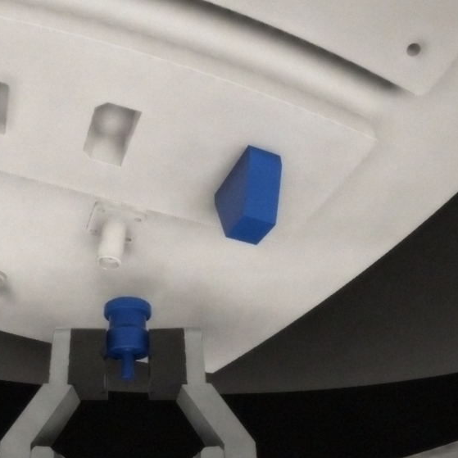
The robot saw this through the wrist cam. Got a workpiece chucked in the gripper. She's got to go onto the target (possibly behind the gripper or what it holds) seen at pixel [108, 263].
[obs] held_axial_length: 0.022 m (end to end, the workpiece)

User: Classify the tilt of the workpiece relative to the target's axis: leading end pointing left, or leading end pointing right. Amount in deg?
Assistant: left, 6 degrees
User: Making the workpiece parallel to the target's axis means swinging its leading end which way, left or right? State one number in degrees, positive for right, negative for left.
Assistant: 6
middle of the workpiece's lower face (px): (127, 306)
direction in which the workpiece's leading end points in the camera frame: [0.00, -0.78, 0.62]
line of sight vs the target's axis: 60 degrees
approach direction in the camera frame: [0.11, -0.77, 0.62]
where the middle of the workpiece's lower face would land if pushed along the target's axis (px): (132, 266)
